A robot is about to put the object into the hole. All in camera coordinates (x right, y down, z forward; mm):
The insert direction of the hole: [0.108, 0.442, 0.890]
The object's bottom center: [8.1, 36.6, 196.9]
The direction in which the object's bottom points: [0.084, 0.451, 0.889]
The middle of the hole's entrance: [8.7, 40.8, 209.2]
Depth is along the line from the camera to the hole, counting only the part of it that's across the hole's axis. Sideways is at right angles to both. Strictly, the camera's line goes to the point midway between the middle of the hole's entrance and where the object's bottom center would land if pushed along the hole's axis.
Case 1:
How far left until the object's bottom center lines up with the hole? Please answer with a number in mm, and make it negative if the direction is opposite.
0.3

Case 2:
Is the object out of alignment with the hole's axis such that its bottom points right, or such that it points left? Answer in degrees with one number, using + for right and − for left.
-1

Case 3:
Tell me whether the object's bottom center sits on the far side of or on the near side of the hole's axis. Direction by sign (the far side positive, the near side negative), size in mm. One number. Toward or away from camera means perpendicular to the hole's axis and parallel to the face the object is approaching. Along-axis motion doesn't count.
-1.8
